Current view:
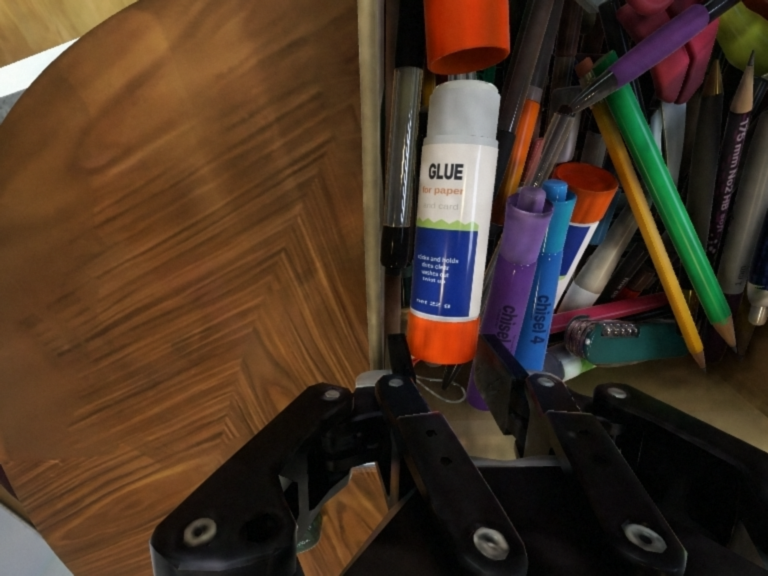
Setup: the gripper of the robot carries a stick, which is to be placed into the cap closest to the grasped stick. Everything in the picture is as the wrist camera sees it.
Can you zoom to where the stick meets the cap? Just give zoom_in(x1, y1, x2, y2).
zoom_in(270, 0, 670, 400)
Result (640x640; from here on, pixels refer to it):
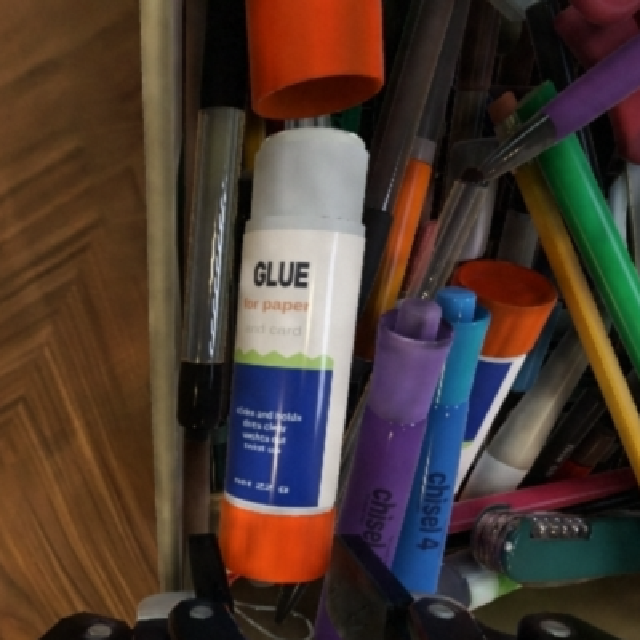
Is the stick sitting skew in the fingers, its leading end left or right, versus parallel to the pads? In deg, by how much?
Right, 1°
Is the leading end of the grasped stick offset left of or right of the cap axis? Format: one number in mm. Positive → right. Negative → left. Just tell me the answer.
-1.5
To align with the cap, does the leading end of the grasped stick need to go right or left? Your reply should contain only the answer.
Right
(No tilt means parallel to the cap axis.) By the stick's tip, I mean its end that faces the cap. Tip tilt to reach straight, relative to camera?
3° toward the camera.
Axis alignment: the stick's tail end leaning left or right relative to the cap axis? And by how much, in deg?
Left, 9°
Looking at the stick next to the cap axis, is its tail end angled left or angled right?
Left
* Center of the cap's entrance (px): (316, 98)
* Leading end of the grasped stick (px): (312, 141)
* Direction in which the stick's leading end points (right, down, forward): [0.05, -0.98, -0.17]
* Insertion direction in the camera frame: [-0.11, -0.98, -0.19]
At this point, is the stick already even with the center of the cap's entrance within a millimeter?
No
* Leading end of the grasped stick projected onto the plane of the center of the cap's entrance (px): (309, 99)
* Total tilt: 9°
